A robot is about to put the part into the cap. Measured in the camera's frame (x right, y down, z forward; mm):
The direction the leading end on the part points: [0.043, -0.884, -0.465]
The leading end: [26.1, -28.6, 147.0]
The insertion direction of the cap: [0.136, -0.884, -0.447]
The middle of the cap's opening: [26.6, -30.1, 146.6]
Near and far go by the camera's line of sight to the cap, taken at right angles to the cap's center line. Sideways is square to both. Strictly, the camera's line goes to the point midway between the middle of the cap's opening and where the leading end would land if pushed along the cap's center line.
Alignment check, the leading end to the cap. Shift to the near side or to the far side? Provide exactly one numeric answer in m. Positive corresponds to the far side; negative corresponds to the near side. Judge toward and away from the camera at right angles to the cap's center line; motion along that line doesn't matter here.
0.000
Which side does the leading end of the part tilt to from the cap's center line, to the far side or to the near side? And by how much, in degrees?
2° to the near side
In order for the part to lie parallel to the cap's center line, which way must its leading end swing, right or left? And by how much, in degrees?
5° right
